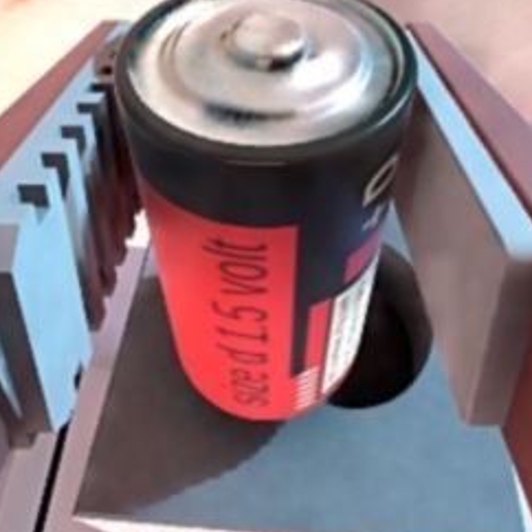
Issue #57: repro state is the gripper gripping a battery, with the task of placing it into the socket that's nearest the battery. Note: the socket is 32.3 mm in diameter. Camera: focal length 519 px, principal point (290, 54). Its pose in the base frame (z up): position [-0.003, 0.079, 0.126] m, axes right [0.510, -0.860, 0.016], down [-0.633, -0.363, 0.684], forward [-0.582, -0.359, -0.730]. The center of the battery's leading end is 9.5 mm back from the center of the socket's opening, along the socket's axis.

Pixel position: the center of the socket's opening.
(347, 309)
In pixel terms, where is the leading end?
(268, 314)
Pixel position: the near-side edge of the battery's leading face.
(253, 421)
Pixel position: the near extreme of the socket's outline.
(344, 408)
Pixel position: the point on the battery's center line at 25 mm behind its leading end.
(268, 228)
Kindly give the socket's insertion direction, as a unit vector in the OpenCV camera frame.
[-0.01, 0.73, 0.68]
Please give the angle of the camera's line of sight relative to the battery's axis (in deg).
26°
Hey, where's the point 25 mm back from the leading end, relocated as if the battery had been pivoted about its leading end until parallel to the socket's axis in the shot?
(264, 245)
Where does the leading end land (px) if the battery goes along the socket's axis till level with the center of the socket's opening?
(269, 334)
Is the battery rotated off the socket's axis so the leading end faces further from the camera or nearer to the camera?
Nearer
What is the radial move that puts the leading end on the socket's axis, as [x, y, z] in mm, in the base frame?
[7.5, -12.8, -4.3]
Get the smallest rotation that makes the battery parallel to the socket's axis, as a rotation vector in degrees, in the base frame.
[3, -5, 1]
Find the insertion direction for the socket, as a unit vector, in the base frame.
[-0.86, -0.50, 0.00]
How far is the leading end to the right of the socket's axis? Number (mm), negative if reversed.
-14.1
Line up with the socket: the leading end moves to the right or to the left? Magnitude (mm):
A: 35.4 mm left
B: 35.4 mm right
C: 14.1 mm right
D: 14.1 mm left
C
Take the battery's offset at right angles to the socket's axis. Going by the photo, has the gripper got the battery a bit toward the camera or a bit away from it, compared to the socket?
A bit toward the camera, 6.2 mm.
